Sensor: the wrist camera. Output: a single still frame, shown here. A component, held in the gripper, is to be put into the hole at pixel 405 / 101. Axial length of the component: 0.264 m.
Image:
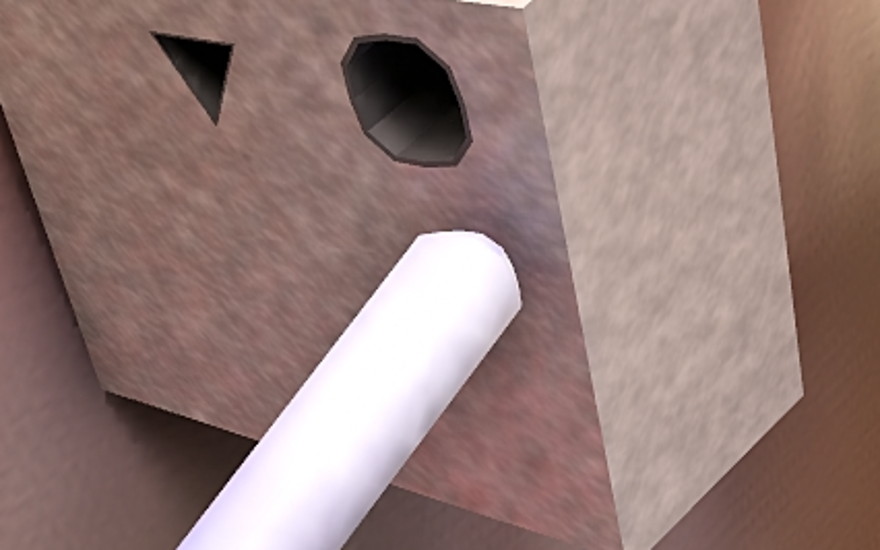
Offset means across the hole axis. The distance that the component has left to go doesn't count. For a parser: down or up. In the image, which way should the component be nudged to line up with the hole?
up
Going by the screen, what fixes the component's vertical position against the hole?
Bring it higher
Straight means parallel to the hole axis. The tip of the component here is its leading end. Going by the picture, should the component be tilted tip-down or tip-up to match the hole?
tip-down
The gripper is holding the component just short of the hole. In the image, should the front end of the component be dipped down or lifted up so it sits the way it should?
down
